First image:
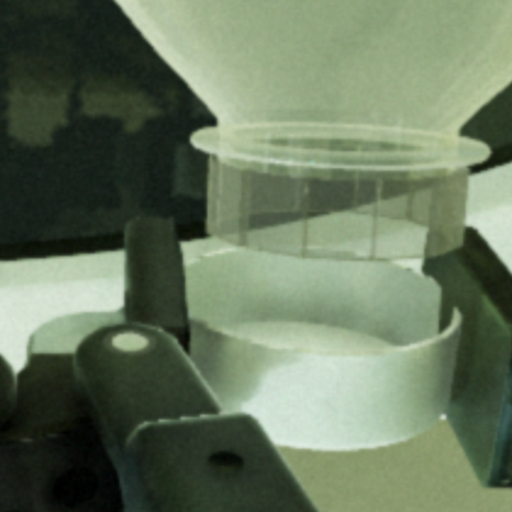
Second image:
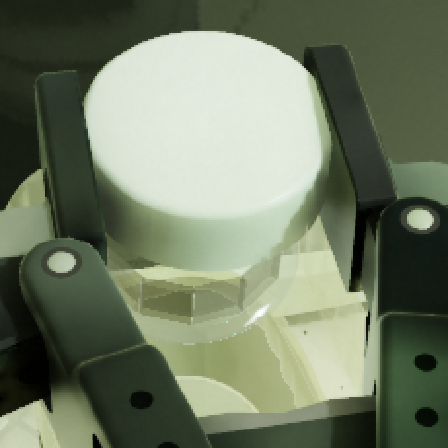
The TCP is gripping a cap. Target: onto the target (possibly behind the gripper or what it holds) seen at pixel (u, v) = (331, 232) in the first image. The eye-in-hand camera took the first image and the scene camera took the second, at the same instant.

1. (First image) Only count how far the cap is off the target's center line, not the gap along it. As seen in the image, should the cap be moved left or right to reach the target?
Right
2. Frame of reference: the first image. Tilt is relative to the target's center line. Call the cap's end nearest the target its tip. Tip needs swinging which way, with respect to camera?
Away from the camera.
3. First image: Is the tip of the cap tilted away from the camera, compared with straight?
No
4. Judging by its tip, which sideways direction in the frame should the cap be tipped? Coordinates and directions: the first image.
Left
